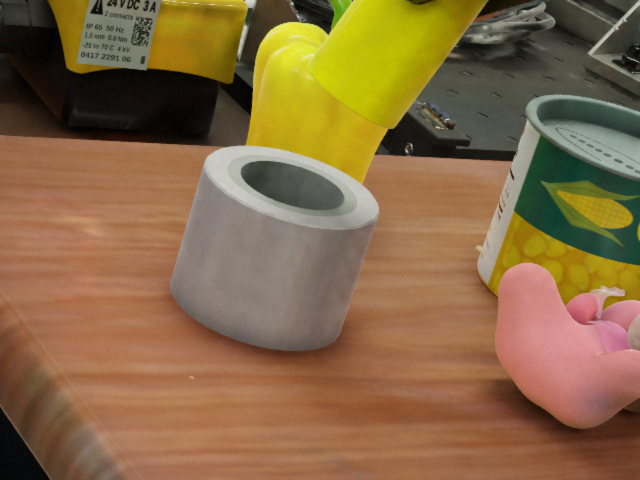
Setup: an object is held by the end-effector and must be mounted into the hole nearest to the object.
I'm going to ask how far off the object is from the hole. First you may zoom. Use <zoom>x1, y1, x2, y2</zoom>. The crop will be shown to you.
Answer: <zoom>120, 0, 480, 360</zoom>
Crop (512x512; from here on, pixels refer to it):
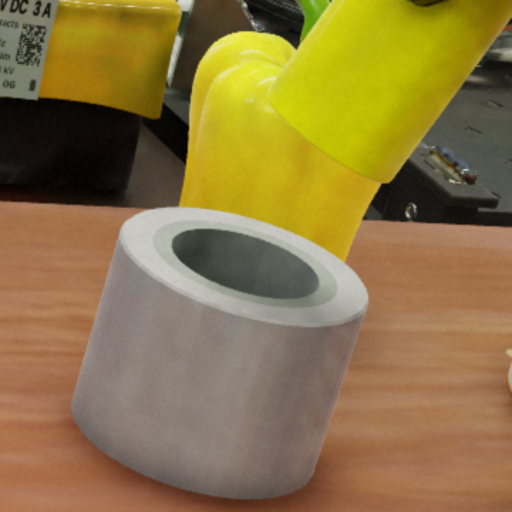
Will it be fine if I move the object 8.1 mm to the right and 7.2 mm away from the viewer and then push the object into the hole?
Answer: No. That move goes the wrong way. Tilt the object's top 18° to the left and 6° toward the viewer, pivoting on its leading end. Move the object 8.1 mm to the left and 7.2 mm away from the viewer. Then guide it straight in.
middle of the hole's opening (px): (245,263)
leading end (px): (328,137)
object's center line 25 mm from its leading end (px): (403,32)
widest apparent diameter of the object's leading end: 153 px
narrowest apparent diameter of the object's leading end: 31 px
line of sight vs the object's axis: 79°
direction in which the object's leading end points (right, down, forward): [-0.57, 0.78, 0.26]
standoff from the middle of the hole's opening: 32.5 mm
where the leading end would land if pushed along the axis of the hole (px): (281,288)
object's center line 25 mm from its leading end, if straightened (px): (365,17)
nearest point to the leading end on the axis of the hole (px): (291,113)
